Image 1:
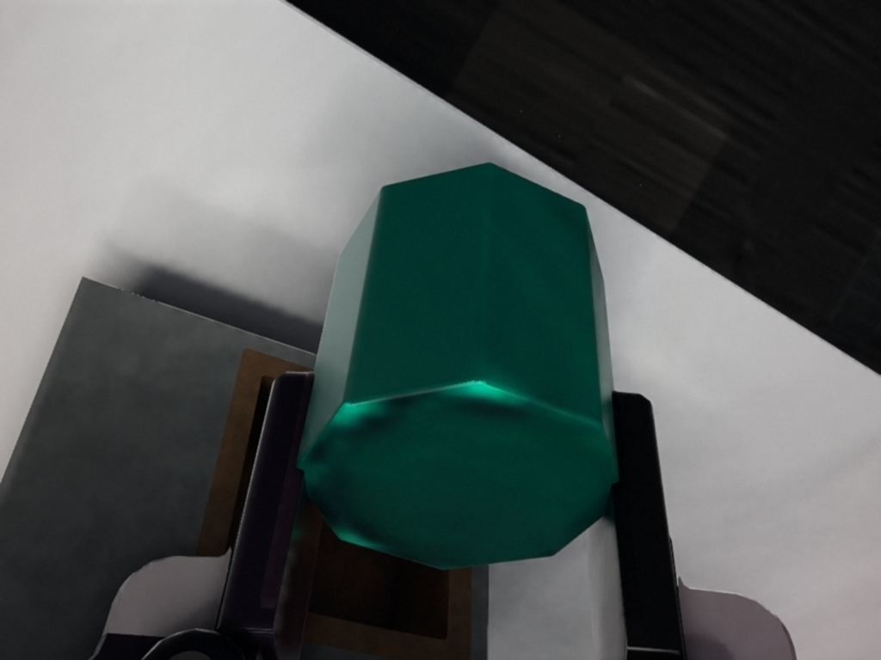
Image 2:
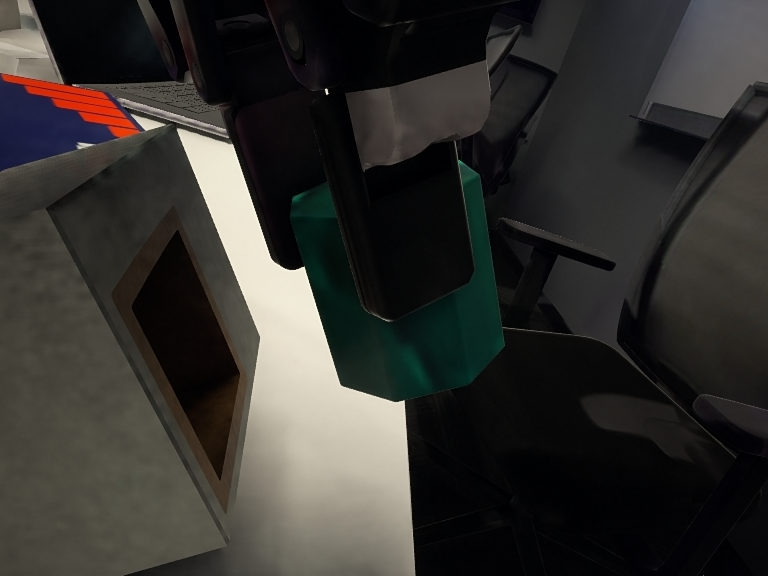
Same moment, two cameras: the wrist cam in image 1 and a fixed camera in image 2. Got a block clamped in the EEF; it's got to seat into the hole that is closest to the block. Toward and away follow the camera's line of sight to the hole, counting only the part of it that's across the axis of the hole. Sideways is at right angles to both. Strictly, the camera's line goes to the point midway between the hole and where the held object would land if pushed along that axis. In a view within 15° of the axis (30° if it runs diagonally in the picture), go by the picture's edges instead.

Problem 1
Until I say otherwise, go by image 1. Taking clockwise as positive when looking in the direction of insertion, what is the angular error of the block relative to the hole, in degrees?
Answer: 3°

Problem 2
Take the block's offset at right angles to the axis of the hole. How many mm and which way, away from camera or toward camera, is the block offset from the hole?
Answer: 4.3 mm toward the camera.

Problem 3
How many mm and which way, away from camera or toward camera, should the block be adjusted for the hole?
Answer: 4.3 mm away from the camera.

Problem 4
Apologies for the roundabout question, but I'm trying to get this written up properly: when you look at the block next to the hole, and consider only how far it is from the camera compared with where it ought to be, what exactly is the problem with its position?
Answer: It's too close to the camera
